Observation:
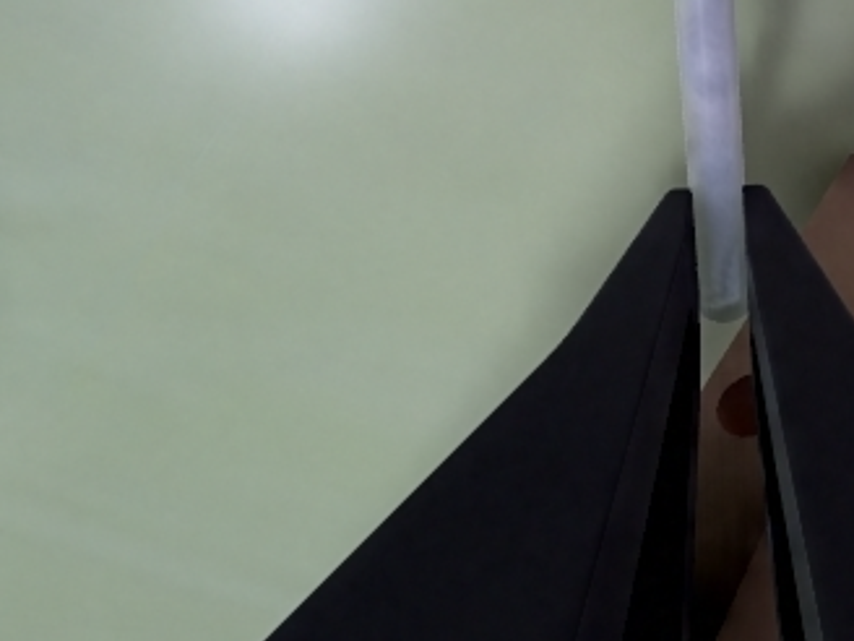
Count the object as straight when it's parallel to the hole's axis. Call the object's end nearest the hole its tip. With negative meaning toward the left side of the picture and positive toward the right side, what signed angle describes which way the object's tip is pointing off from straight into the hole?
-15.8°

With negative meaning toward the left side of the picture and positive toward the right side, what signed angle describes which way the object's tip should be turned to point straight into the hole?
+15.8°

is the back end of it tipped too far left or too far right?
right

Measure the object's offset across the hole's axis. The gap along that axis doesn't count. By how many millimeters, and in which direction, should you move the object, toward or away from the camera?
3 mm toward the camera

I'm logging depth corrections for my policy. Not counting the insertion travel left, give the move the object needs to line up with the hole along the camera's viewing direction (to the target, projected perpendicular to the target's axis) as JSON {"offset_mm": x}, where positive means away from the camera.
{"offset_mm": -3}

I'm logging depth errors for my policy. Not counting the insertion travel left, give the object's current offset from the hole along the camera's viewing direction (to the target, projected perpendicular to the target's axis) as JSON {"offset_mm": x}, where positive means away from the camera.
{"offset_mm": 3}

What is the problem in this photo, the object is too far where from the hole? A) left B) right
B

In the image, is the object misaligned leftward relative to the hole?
No

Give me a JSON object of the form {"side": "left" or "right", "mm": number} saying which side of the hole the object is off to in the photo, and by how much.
{"side": "right", "mm": 1}
